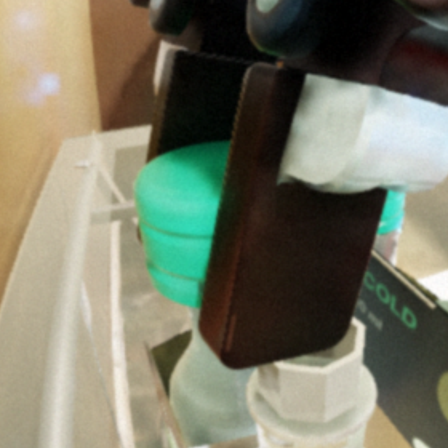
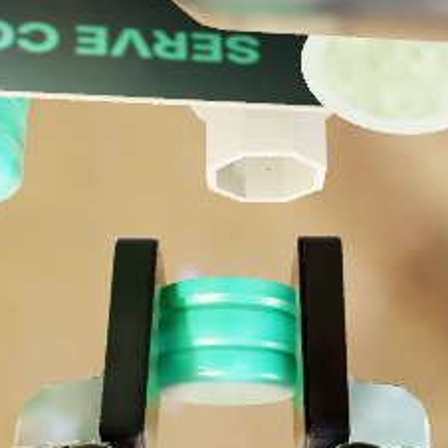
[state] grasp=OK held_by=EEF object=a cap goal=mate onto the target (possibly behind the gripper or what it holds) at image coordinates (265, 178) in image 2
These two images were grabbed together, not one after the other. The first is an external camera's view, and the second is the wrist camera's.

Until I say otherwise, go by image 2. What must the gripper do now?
Shift the cap 6.5 mm right and 12.1 mm toward the camera. Then slide it straight on.
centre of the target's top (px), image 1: (311, 334)
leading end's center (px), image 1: (226, 262)
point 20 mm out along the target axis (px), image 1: (311, 238)
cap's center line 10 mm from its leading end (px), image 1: (220, 206)
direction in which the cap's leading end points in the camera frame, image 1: [0.02, 0.88, 0.47]
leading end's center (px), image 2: (227, 298)
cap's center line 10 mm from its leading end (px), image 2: (226, 355)
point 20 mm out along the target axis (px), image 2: (266, 295)
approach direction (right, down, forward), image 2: [0.01, -0.97, 0.24]
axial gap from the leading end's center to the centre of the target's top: 16.6 mm
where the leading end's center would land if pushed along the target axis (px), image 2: (227, 207)
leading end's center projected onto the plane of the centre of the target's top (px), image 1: (235, 340)
